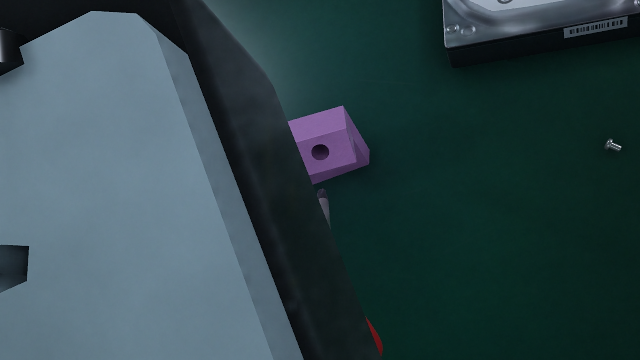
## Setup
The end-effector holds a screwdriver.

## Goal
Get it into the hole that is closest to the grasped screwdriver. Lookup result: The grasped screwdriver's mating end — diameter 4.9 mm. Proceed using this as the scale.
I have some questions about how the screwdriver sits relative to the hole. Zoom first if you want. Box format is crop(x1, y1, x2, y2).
crop(260, 130, 370, 240)
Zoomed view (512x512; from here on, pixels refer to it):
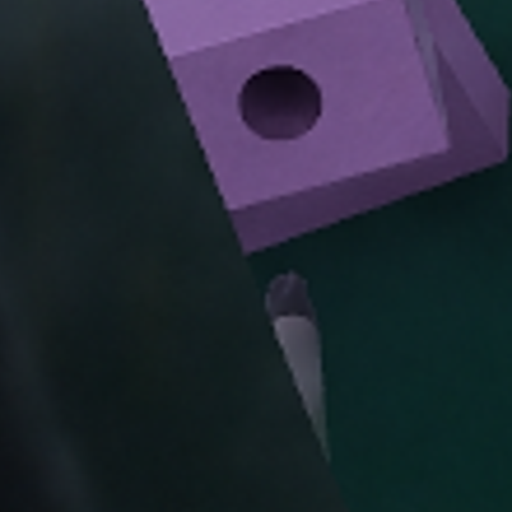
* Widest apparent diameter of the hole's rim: 84 px
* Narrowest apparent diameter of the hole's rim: 75 px
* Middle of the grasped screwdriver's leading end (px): (288, 278)
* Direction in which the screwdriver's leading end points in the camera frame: [-0.01, -0.38, 0.93]
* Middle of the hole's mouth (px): (280, 103)
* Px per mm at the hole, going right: 10.1
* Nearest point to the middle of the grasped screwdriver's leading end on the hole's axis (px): (286, 205)

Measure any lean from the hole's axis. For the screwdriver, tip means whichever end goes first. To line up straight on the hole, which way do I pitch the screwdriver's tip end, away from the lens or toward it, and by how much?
Toward the lens, 6°

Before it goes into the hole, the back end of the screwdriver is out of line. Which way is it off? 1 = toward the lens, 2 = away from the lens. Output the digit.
1
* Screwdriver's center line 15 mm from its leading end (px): (290, 344)
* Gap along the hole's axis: 21.9 mm

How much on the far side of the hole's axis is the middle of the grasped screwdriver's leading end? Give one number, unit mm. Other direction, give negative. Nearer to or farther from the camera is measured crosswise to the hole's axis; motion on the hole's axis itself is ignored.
7.7

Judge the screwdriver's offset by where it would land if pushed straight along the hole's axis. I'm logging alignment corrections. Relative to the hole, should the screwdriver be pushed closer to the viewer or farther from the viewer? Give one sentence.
It should be pushed closer to the viewer.
